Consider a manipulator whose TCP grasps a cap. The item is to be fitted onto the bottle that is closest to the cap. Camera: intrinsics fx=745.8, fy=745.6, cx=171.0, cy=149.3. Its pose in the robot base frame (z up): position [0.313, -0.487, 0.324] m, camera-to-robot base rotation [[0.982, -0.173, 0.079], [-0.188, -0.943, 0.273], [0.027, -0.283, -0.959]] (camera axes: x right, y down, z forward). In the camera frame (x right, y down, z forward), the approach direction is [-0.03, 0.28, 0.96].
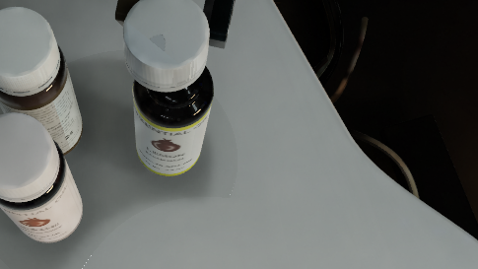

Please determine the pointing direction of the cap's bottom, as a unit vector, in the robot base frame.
[0.01, -0.03, -1.00]

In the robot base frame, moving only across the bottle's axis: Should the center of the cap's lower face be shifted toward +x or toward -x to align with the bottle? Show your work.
Move to the right ≈ 2.7 mm, along [0.97, -0.25, 0.00]
Move further from the camera ≈ 0.1 mm, along [0.25, 0.97, 0.00]
x: 2.7 × 0.97 + 0.1 × 0.25 = 2.6 mm
So: +x

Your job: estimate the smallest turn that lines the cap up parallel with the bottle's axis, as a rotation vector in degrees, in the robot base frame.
[2, 0, 0]
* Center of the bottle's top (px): (174, 75)
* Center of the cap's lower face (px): (165, 54)
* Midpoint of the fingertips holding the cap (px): (171, 33)
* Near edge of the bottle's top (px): (172, 102)
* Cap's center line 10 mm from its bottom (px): (166, 36)
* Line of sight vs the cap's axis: 25°
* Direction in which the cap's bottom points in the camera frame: [-0.02, 0.31, 0.95]
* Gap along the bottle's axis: 14.6 mm
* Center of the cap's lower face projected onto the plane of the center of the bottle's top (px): (164, 75)
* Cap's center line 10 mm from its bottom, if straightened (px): (166, 37)
